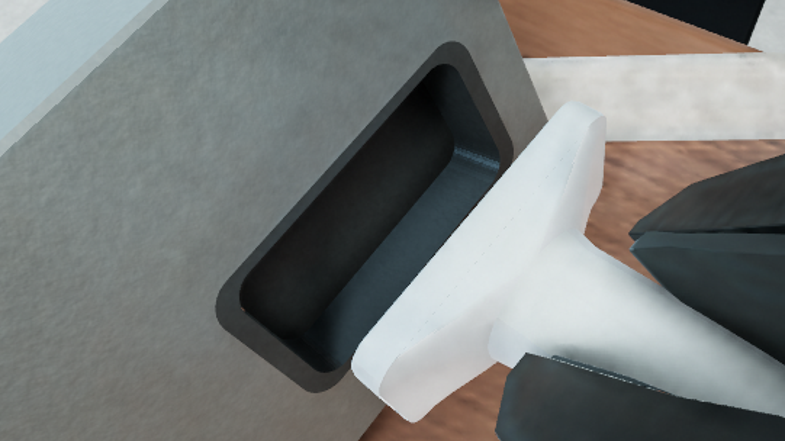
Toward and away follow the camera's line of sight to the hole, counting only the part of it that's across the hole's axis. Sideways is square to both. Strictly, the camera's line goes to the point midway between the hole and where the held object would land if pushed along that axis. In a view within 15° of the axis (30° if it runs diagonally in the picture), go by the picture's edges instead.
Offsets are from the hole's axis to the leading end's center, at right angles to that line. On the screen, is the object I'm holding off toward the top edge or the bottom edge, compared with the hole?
top
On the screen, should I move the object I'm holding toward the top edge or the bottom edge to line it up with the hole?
bottom
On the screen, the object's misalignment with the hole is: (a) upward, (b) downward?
(a) upward
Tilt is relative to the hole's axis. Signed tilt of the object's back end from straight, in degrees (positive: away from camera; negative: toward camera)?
+16°
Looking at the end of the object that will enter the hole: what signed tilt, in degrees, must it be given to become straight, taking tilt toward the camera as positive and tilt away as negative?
-16°
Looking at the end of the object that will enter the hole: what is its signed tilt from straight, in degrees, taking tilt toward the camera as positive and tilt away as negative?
16°
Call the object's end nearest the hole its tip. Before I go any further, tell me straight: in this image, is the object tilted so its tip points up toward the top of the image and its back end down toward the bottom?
Yes
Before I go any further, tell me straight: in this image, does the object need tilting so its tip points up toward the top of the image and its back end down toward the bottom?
No
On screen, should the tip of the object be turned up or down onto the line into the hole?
down
